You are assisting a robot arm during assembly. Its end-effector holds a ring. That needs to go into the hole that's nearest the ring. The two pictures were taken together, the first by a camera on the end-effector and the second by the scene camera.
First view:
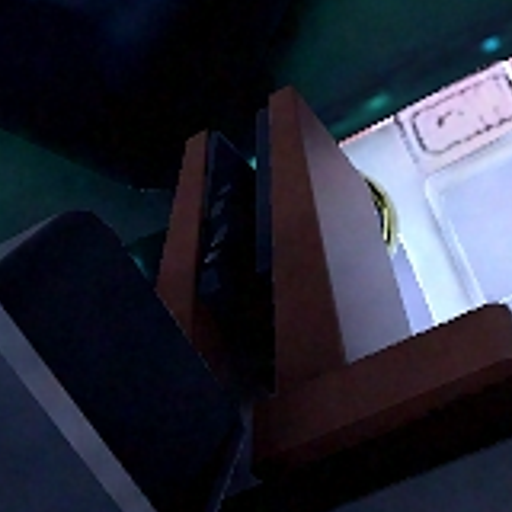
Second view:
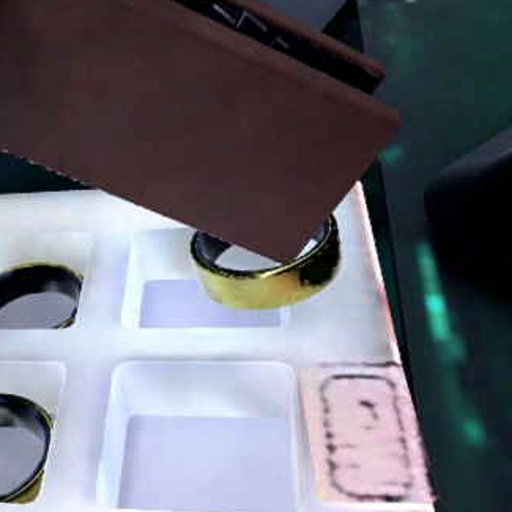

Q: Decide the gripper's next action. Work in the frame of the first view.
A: Tilt the ring's rear end 9° toward the top of the picture and 4° away from the viewer, pivoting on its leading end. Move the ring 10.7 mm toward the bottom of the picture and 4.3 mm toward the viewer. Then push it straight in.
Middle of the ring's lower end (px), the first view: (342, 228)
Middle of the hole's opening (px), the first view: (348, 291)
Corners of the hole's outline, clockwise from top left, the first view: (265, 256), (384, 199), (438, 328), (310, 386)
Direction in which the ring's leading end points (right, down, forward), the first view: [0.27, 0.09, 0.96]
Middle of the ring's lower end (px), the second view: (267, 267)
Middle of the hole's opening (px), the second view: (204, 273)
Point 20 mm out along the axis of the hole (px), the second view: (198, 180)
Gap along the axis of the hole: 4.8 mm
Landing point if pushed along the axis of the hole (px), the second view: (267, 289)
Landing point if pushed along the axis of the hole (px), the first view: (349, 232)
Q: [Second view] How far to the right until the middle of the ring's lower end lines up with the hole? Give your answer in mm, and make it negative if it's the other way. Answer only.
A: -10.6
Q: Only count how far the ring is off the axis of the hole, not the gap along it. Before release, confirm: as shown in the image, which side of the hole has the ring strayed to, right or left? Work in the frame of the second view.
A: Right
